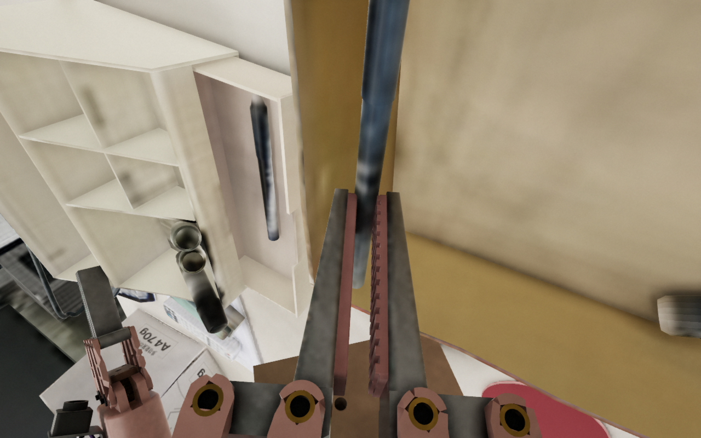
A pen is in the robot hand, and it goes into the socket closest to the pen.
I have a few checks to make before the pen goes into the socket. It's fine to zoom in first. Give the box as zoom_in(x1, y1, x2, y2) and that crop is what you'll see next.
zoom_in(210, 188, 460, 438)
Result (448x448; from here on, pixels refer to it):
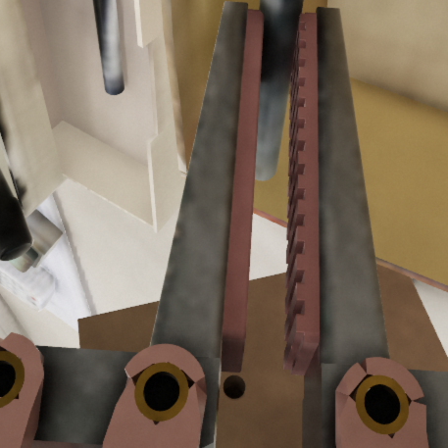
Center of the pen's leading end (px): [261, 169]
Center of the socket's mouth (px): [234, 386]
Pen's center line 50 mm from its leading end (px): [276, 39]
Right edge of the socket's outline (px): [245, 388]
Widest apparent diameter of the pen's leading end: 31 px
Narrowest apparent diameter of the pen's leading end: 27 px
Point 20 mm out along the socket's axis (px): [237, 366]
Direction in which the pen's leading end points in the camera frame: [-0.05, 0.63, 0.77]
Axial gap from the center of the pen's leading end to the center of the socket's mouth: 125 mm
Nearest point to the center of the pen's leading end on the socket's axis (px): [259, 199]
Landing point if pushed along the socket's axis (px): [236, 362]
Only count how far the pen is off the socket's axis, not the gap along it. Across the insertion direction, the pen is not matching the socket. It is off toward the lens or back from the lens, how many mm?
Back from the lens, 9 mm.
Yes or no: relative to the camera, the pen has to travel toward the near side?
Yes
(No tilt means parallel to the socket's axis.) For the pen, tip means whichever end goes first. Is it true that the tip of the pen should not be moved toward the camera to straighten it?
No
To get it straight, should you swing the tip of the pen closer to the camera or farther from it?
closer
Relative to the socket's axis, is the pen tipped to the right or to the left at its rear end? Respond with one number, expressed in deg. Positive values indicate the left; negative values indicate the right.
0
